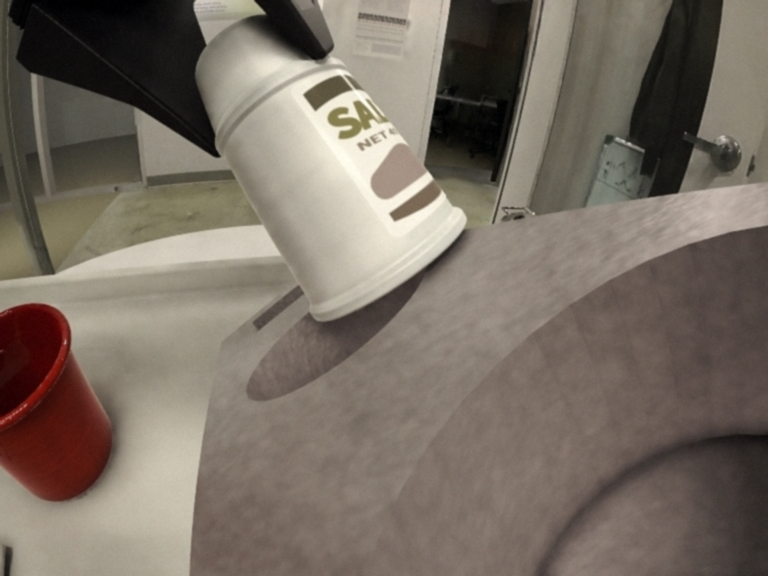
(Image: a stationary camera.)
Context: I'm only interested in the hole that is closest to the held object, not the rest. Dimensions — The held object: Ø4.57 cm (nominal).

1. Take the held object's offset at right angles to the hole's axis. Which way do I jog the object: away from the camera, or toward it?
toward

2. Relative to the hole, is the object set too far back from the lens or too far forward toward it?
Too far back from the lens, 8.6 mm.

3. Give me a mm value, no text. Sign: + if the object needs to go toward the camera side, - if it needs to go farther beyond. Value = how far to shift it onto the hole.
8.6

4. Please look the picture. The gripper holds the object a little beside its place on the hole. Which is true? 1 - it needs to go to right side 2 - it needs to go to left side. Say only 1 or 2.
2
